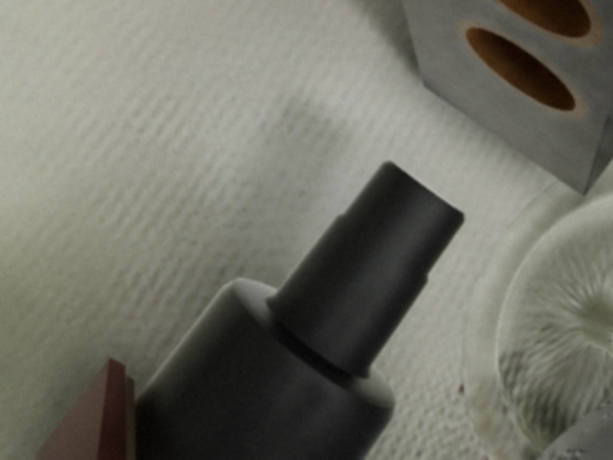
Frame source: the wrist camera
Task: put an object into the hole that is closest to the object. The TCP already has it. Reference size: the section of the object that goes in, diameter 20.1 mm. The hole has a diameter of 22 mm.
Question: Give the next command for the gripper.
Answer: Tilt the object's tail end 9.1° closer to the camera, pivoting on its leading end. Shift the object 0.008 m closer to the camera. Then push it straight in.

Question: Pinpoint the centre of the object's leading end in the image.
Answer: (426, 186)

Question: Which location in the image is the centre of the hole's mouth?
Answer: (519, 69)

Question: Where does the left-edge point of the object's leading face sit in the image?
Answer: (386, 156)

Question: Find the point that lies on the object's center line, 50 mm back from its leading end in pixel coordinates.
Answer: (258, 416)

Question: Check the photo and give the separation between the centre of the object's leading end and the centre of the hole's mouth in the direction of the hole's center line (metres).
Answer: 0.024 m

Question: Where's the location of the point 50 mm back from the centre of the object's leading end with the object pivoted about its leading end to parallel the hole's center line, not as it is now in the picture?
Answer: (246, 420)
